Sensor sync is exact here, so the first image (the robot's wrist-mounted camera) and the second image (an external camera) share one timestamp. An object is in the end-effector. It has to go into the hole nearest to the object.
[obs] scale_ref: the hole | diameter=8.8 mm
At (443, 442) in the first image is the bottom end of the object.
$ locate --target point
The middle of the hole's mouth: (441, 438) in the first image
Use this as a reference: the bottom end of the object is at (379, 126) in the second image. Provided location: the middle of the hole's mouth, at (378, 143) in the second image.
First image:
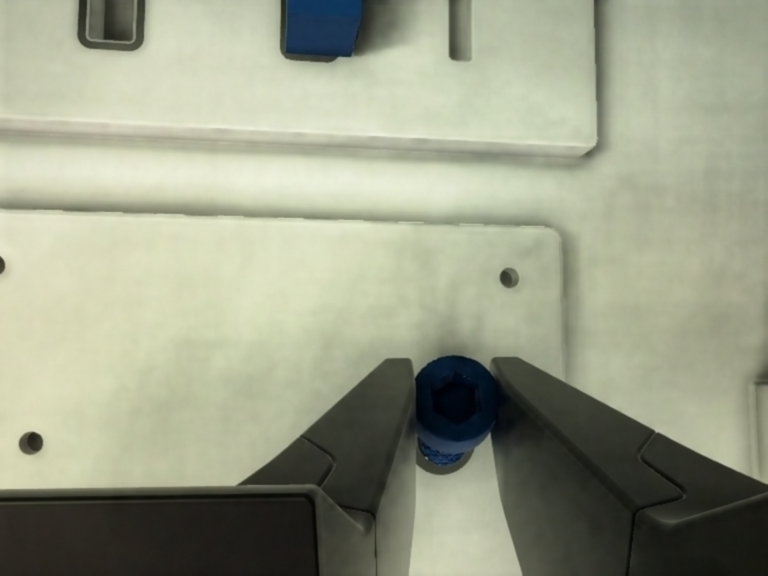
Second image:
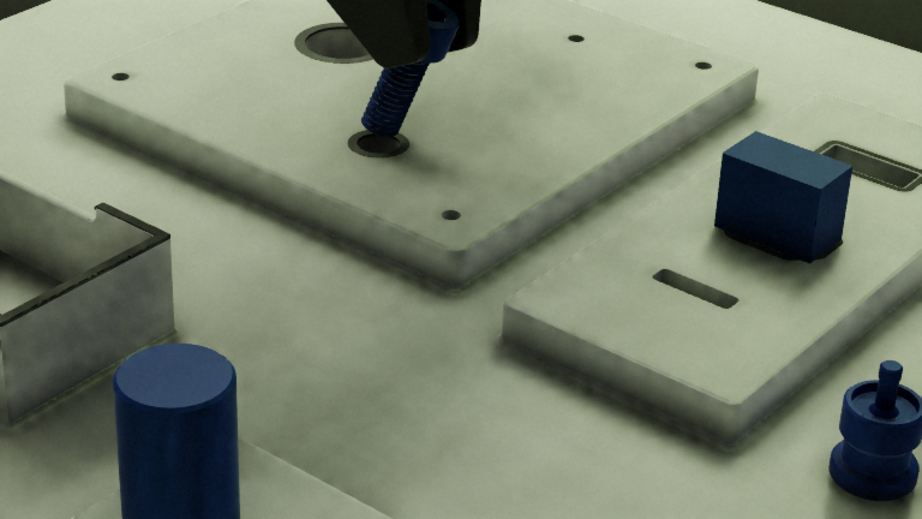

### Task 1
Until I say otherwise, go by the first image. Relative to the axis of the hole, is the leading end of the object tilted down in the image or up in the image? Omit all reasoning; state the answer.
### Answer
down

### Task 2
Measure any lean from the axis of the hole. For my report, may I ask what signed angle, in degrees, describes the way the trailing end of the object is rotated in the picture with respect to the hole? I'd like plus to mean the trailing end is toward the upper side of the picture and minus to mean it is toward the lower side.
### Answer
+18°
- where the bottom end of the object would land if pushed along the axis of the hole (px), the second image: (379, 141)
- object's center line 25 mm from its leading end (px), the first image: (453, 403)
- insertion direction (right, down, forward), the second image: [-0.03, 0.86, 0.51]
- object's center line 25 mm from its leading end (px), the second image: (423, 25)
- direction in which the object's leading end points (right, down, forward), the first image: [0.01, 0.41, 0.91]

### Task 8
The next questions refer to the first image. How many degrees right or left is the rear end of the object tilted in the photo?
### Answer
9° left.

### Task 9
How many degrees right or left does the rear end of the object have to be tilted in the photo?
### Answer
9° right.
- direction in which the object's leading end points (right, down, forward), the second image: [-0.37, 0.76, 0.54]
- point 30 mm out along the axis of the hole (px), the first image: (489, 459)
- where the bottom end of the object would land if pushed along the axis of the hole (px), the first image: (438, 440)
